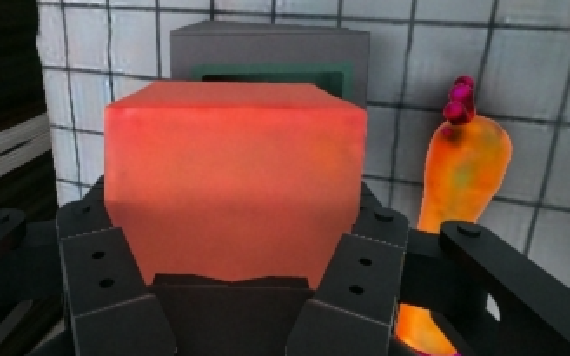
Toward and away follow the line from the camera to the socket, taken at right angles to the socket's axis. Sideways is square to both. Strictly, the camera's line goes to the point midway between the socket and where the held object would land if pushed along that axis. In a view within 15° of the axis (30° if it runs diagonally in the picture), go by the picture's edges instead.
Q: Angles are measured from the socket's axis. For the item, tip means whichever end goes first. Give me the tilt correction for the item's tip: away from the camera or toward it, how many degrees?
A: Toward the camera, 7°
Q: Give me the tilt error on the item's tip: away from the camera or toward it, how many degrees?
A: Away from the camera, 7°
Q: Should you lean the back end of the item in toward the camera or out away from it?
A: away
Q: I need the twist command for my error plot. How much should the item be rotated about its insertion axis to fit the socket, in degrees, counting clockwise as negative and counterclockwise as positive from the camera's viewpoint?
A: 2°
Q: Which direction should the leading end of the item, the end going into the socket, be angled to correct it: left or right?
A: left
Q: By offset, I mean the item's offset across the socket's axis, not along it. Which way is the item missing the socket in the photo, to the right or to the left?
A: It's missing it to the left.
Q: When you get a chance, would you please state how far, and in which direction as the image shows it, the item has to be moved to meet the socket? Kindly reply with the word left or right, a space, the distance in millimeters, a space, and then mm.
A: right 21 mm
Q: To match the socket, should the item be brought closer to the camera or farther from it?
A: Farther
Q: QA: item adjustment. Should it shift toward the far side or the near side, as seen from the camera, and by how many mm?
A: Far side, 11 mm
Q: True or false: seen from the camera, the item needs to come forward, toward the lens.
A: False
